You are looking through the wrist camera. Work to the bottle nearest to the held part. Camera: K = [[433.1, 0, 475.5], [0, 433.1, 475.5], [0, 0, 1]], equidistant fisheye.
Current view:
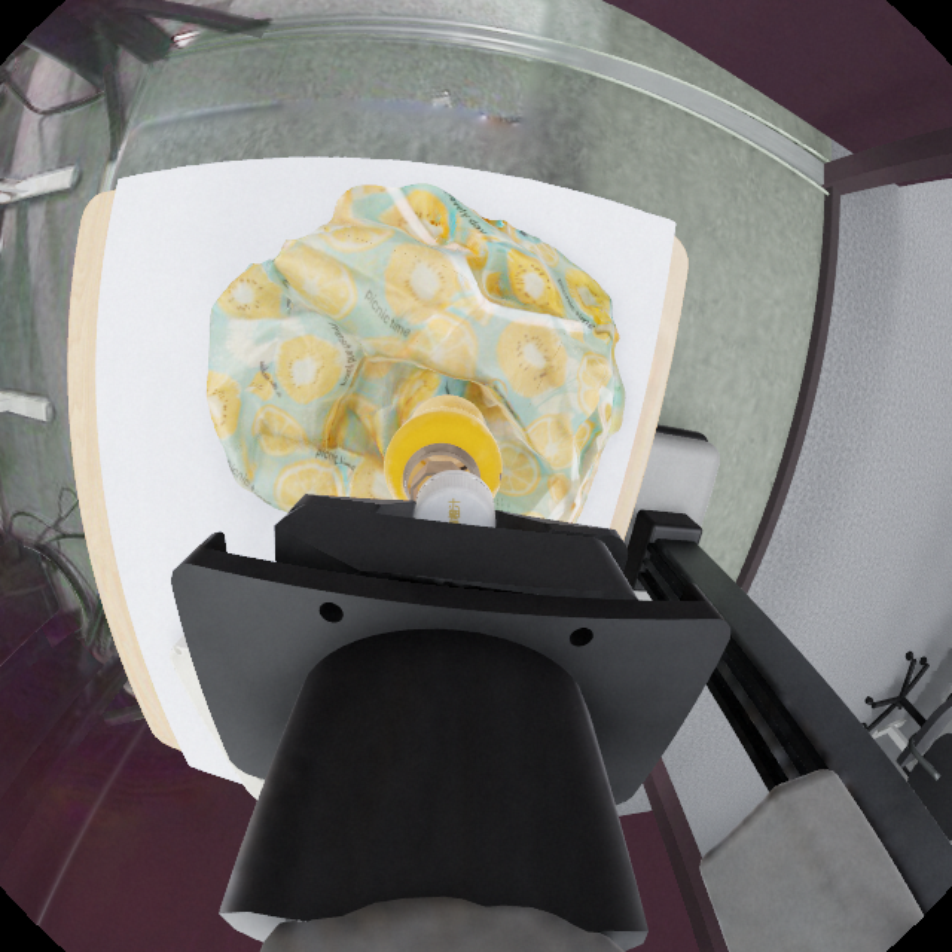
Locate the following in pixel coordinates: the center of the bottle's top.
[439, 500]
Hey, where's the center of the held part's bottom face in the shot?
[454, 506]
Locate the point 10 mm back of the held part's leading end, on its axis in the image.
[454, 517]
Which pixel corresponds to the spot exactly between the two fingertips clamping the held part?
[453, 521]
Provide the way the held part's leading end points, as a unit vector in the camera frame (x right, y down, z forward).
[-0.03, -0.34, 0.94]
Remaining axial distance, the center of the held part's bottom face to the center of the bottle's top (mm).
7.3 mm
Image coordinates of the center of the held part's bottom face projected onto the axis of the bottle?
[438, 506]
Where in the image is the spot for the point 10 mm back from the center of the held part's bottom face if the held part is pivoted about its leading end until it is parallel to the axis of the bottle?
[454, 516]
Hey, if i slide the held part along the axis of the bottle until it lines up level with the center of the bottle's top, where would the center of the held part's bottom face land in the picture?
[455, 499]
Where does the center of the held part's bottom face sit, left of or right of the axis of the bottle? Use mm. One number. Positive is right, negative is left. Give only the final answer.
6.6
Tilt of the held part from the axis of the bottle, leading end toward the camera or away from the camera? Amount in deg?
Toward, 1°
